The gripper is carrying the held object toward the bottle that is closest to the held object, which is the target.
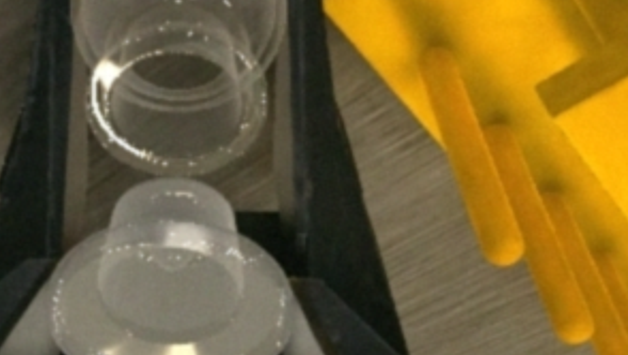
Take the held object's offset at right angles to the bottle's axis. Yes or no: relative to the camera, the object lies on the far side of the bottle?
Yes
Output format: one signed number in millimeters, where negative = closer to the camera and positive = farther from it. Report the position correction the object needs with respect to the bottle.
-11.3
